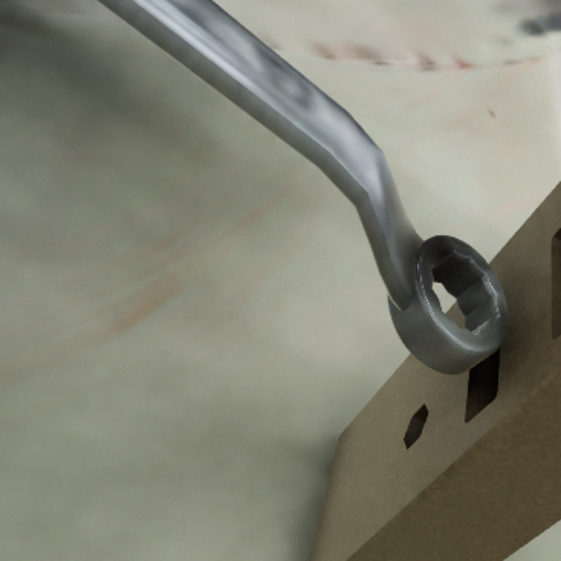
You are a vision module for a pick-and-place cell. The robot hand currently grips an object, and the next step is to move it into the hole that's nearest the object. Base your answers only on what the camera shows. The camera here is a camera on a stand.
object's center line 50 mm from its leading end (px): [224, 140]
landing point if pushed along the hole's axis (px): [499, 338]
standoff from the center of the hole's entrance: 0.001 m
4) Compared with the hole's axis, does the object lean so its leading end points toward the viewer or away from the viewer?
away
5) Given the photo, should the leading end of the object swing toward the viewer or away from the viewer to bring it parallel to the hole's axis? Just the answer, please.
toward
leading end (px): [494, 336]
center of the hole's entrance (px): [484, 355]
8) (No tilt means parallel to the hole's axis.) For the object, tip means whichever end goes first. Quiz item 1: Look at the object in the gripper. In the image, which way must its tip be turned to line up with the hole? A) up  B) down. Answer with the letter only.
A
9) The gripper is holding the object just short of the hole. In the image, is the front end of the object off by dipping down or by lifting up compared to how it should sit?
down
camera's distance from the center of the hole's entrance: 13.0 cm
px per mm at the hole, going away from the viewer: 2.1
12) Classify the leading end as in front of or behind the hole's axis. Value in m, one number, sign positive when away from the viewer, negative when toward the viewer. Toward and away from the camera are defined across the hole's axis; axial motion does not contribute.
-0.002
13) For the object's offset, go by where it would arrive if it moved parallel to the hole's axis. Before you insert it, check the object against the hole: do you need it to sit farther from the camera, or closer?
Farther
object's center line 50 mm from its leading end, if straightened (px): [200, 180]
